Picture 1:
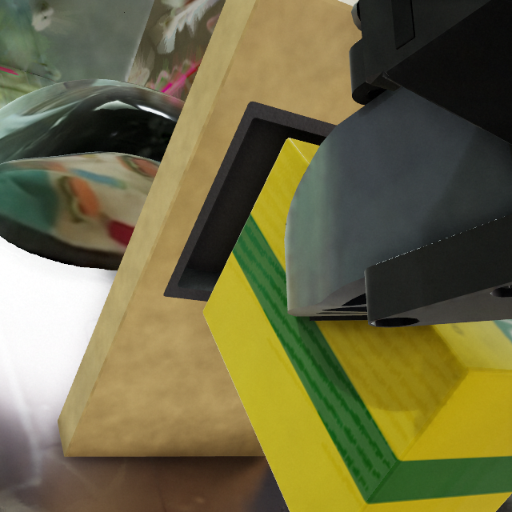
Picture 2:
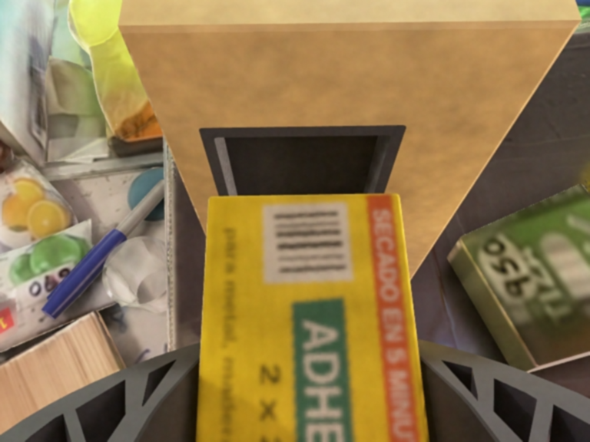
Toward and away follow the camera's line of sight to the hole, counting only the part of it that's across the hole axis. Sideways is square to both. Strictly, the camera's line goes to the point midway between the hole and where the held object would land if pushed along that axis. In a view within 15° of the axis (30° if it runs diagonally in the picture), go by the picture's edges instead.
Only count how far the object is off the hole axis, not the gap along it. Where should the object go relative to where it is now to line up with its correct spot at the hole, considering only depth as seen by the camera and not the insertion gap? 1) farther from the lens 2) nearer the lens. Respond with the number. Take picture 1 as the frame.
1
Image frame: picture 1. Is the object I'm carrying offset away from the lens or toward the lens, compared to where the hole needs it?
It's offset toward the lens.
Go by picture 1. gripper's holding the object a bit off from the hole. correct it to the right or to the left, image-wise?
to the left
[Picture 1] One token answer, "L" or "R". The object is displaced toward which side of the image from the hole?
R
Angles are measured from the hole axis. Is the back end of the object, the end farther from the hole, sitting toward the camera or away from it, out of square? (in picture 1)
Away from it
